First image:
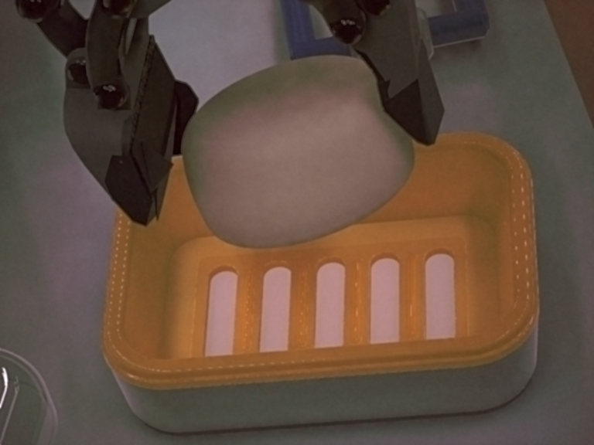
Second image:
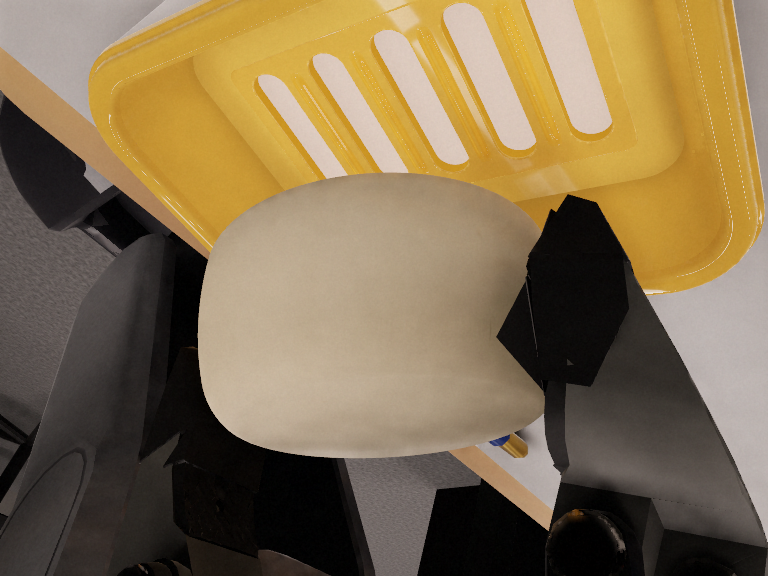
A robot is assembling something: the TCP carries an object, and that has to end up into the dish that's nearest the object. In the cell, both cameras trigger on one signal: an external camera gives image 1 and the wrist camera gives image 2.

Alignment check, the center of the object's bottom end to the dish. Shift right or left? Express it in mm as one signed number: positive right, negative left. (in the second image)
-2.1

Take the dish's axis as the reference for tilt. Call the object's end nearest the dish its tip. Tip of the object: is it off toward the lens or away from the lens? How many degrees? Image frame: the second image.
Toward the lens, 6°

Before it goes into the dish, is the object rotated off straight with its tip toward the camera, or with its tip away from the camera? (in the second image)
It's rotated with its tip toward the camera.

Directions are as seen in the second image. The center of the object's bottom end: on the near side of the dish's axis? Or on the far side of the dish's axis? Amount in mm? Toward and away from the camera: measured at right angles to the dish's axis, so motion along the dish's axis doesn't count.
Far side, 4.0 mm

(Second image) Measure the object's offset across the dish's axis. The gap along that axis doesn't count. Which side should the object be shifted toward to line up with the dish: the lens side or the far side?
the lens side

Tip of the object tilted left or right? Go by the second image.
Left
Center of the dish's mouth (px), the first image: (317, 246)
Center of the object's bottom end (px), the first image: (313, 195)
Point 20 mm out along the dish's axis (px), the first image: (307, 200)
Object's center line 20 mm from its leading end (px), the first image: (292, 137)
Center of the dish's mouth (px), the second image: (395, 185)
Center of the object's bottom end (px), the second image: (378, 262)
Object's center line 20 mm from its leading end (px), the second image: (383, 356)
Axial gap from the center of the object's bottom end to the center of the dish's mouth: 17.8 mm
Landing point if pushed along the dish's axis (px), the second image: (400, 201)
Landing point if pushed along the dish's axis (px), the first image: (321, 235)

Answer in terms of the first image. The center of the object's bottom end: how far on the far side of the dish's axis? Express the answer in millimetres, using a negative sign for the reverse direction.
4.2

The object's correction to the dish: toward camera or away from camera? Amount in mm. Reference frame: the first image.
Toward camera, 4.2 mm.

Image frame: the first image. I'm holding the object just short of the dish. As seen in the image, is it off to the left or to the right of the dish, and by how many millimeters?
To the right, 1.9 mm

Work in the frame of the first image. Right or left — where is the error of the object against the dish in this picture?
Right
